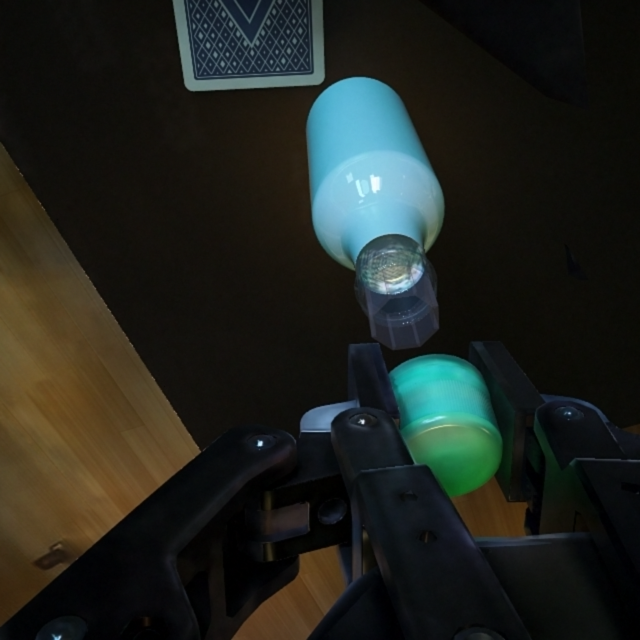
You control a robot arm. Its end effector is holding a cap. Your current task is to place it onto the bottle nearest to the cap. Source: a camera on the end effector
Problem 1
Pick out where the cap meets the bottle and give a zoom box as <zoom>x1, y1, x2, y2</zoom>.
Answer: <zoom>250, 230, 550, 530</zoom>
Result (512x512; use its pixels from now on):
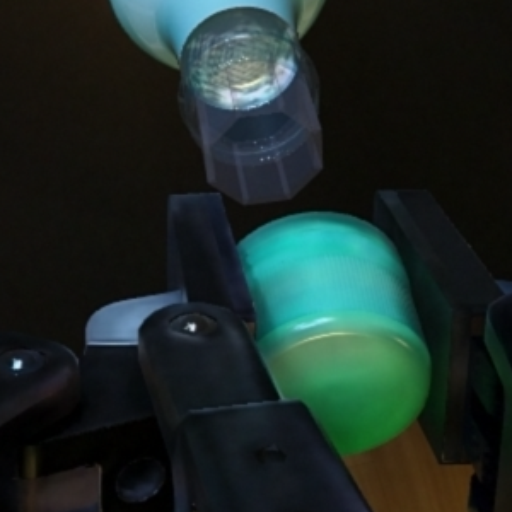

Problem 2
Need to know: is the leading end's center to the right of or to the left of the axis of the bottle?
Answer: Right

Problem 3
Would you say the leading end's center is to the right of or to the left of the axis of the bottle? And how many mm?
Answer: 2 mm right

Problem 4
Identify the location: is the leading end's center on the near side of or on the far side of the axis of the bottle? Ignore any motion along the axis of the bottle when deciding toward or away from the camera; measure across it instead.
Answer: Near side

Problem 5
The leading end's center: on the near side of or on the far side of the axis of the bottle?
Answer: Near side

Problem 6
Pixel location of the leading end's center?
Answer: (309, 284)

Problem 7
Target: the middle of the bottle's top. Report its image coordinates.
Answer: (263, 156)

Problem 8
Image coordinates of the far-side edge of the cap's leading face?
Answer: (325, 350)

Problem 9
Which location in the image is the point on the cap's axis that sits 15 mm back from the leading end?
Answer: (328, 363)

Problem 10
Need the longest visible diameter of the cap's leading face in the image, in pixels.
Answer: 190

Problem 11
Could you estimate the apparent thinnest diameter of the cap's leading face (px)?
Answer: 141

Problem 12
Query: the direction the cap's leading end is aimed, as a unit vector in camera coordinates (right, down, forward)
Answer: [-0.03, -0.57, 0.82]

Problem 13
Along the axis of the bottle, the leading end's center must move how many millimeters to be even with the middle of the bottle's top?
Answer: 38 mm

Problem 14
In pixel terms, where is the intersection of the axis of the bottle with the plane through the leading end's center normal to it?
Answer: (302, 315)

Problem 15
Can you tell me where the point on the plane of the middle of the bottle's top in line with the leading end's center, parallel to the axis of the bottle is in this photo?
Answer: (268, 128)
